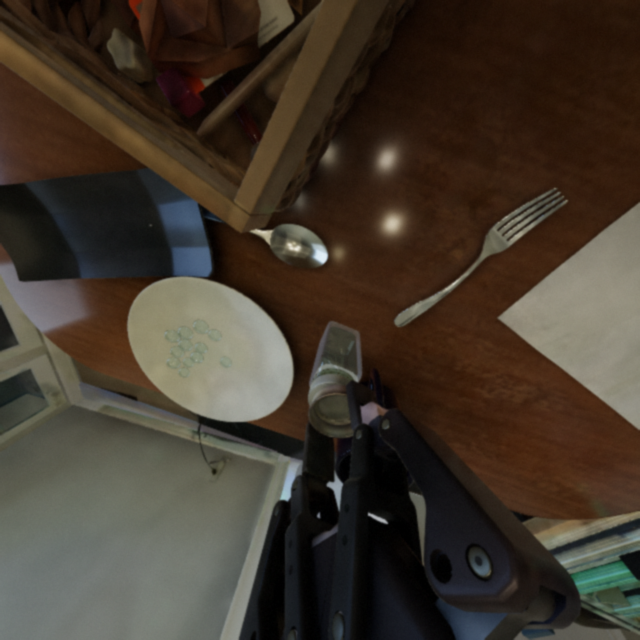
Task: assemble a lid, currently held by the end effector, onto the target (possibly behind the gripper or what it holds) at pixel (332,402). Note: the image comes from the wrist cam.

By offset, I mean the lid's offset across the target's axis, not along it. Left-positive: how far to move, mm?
5 mm

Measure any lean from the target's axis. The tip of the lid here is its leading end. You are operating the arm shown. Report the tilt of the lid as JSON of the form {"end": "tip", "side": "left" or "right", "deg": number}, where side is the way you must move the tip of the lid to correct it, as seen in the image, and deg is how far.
{"end": "tip", "side": "right", "deg": 3}

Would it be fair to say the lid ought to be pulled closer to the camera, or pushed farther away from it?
pushed

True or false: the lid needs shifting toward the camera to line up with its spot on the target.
False

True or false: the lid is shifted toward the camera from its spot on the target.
True

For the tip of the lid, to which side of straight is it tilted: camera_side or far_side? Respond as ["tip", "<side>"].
["tip", "far_side"]

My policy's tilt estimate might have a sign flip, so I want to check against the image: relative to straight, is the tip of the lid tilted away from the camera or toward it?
The tip is tilted away from the camera.
